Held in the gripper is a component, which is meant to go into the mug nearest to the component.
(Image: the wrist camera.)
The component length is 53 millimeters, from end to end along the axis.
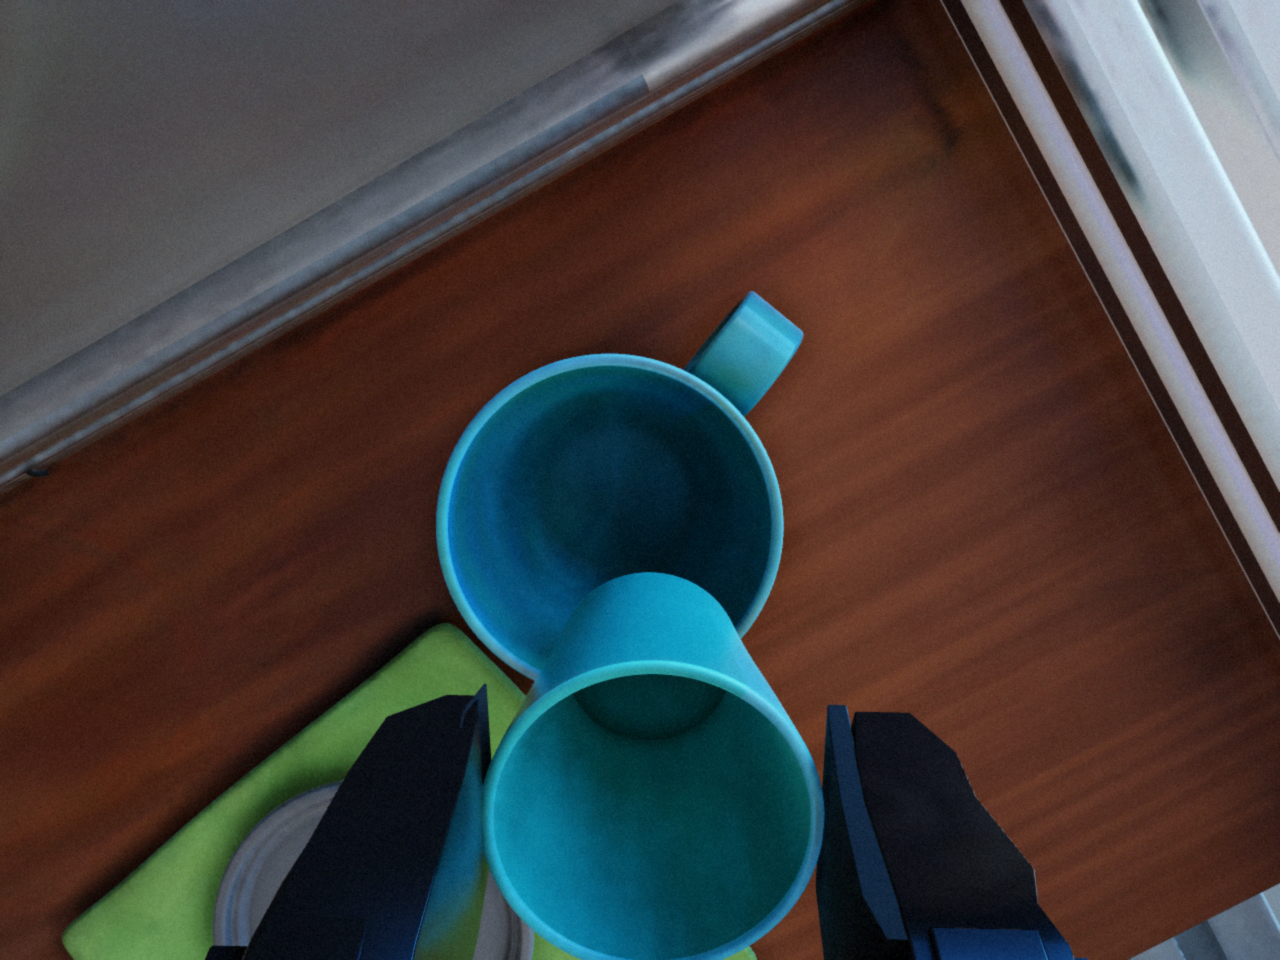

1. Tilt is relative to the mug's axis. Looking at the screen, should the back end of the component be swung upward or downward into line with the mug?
upward

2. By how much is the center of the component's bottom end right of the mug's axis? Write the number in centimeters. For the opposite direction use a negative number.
0.7

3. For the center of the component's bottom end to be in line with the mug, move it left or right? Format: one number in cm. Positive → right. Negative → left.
-0.7

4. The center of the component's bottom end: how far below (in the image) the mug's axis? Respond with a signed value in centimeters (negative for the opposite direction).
2.1

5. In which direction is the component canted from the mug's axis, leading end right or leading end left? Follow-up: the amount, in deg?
0 degrees
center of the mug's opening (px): (609, 529)
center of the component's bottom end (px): (648, 656)
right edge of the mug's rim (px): (773, 529)
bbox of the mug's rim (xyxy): [446, 365, 772, 688]
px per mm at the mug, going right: 6.0
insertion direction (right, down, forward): [0.01, -0.11, 0.99]

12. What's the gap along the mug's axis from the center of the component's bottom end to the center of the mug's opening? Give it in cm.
Can't tell exactly when looking along the axis: about 0 to 1.6 cm. A look from the side would help.
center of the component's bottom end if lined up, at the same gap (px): (608, 533)
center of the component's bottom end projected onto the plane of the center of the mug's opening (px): (648, 650)
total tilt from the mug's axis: 7 degrees
